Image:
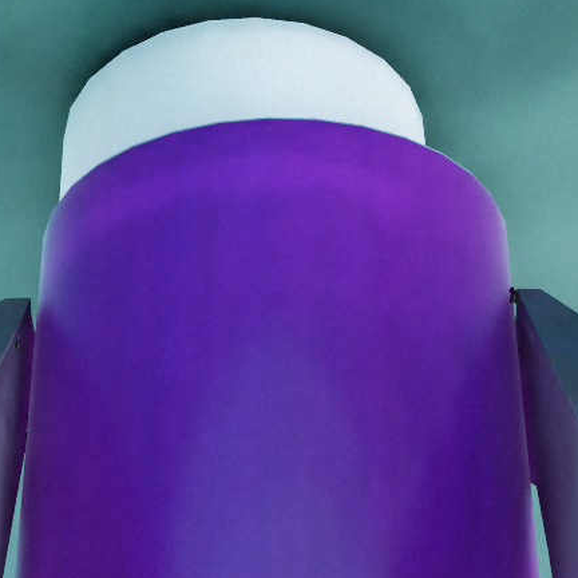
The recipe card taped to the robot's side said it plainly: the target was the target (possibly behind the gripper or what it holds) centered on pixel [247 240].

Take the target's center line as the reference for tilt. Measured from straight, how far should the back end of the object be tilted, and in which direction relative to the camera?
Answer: 6°, toward the camera

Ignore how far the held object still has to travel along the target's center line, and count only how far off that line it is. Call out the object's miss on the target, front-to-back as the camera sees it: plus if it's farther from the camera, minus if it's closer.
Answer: -3 mm

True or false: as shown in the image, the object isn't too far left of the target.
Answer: True

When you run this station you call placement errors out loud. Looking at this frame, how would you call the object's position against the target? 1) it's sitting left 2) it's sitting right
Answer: 2

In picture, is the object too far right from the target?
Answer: Yes
